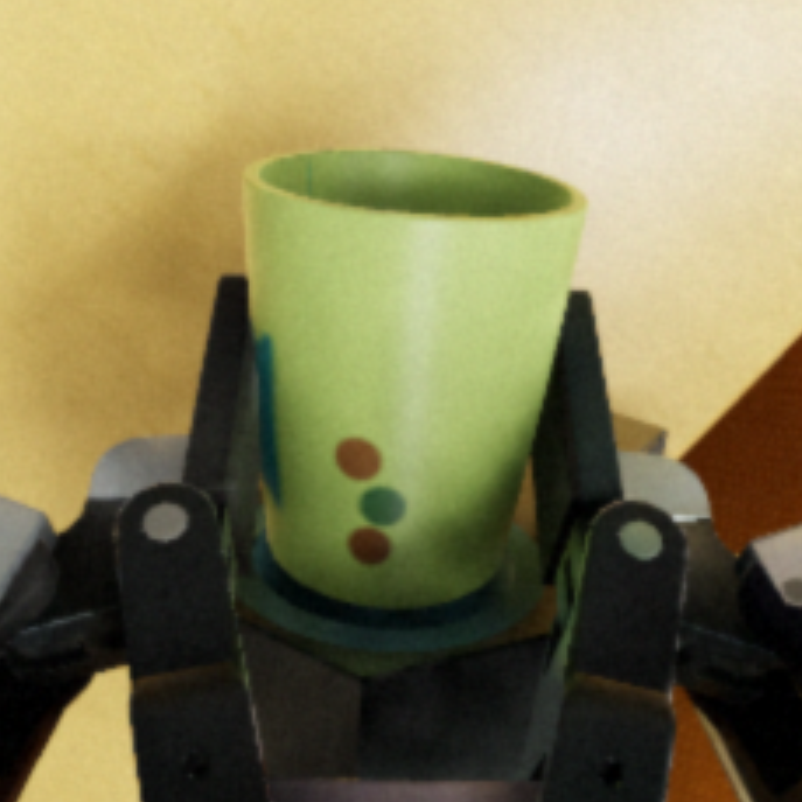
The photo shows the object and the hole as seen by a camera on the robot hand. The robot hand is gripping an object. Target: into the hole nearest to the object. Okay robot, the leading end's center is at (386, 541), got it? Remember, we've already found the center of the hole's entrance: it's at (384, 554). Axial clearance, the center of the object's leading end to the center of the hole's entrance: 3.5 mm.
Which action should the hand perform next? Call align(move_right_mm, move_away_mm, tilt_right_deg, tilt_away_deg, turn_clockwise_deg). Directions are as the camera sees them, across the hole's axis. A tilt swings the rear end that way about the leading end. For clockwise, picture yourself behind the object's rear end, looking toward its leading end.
align(-0.1, 2.0, 0, 3, 0)
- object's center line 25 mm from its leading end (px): (398, 391)
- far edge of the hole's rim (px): (389, 495)
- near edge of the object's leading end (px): (380, 612)
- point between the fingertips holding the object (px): (401, 321)
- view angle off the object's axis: 57.4°
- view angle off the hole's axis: 59.7°
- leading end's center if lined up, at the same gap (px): (386, 535)
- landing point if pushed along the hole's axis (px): (384, 560)
